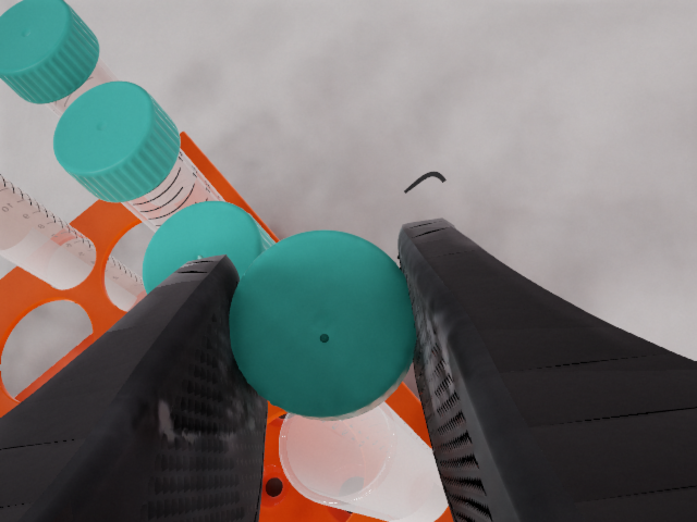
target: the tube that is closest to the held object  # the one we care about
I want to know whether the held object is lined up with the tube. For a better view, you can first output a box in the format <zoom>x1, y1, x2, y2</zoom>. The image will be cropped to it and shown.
<zoom>140, 102, 560, 522</zoom>
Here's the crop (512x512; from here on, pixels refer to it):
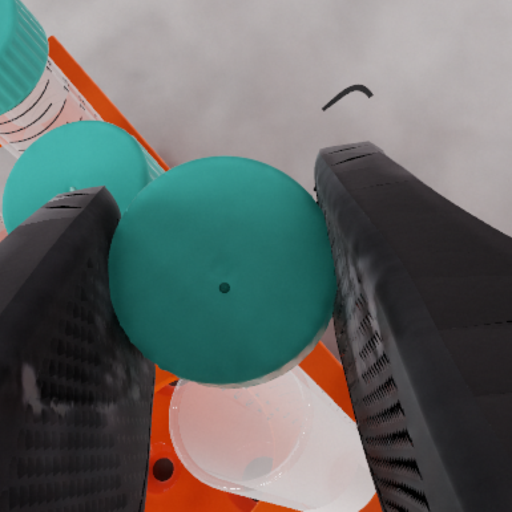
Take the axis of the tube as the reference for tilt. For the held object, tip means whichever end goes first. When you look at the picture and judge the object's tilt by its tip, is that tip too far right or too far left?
The tip is too far left.
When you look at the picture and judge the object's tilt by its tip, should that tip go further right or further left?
The tip should go further right.
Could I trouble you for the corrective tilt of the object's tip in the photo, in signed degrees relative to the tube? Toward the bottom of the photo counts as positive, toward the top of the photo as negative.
+11°
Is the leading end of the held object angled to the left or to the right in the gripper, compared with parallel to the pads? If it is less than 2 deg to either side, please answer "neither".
neither
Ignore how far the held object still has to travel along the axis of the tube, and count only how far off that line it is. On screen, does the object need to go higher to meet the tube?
No
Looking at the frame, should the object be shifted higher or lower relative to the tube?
Lower
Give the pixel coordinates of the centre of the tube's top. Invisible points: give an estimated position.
(239, 412)
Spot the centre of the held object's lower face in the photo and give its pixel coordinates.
(231, 280)
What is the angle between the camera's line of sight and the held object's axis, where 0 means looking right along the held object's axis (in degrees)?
9
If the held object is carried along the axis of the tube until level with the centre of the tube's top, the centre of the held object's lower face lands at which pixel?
(263, 315)
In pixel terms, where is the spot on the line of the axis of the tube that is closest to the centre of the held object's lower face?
(202, 390)
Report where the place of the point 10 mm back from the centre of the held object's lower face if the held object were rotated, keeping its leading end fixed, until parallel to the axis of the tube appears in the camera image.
(201, 247)
